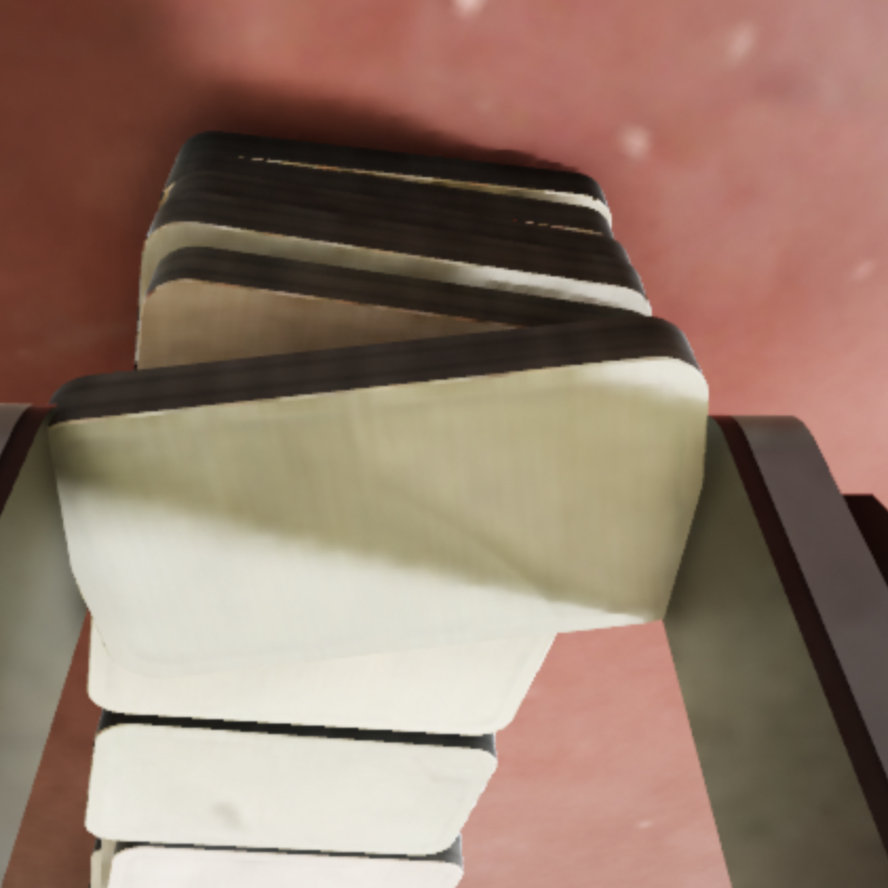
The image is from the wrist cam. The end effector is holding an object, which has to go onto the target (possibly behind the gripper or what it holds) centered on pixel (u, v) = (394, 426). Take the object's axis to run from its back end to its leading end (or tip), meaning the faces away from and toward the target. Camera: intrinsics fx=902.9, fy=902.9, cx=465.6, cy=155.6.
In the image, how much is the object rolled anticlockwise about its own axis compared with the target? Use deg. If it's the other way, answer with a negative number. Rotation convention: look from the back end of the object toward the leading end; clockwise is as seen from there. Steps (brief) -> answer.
Across its leading end, its midline runs from (88, 516) to (685, 449)
Matched to the target, that would run from (76, 447) to (668, 514)
So it's rolled about 18° anticlockwise
Answer: 18
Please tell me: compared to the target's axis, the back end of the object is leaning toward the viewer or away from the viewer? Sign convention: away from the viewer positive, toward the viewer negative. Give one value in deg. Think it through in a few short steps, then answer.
If it were straight, the object would be seen about 52° from end-on
It's seen about 48° from end-on
Its back end leans 52 - 48 = 4° toward the viewer, so its leading end points away from the viewer
Answer: -4
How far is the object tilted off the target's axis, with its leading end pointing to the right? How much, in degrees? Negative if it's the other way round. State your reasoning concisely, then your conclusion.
Leading end at (389, 483)
10 mm back along its center line: (387, 595)
If it were straight, that would be at (387, 601)
The difference has a component of 0.7 px to the right
At about 14.32 px/mm, that's 0.7 / 14.32 = 0.0 mm
Its back end leans asin(0.0 / 10) = 0° that way
Answer: 0
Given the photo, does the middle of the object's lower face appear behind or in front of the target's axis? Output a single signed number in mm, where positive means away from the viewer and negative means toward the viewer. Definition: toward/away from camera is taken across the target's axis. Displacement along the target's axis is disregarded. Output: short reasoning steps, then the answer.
Leading end at (389, 483), target at (394, 426)
Gap along the axis ≈ 11.7 mm
Pushed straight on, it lands at (390, 375)
Its miss has a component of 51.5 px toward the viewer
Scale that way ≈ 7.63 px/mm
Offset = 51.5 / 7.63 = 6.7 mm
Answer: -6.7
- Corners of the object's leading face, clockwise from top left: (32, 379), (691, 307), (679, 567), (135, 629)
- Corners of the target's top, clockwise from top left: (139, 271), (686, 348), (589, 545), (124, 499)
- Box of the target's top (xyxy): [124, 271, 686, 545]
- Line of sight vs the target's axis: 48°
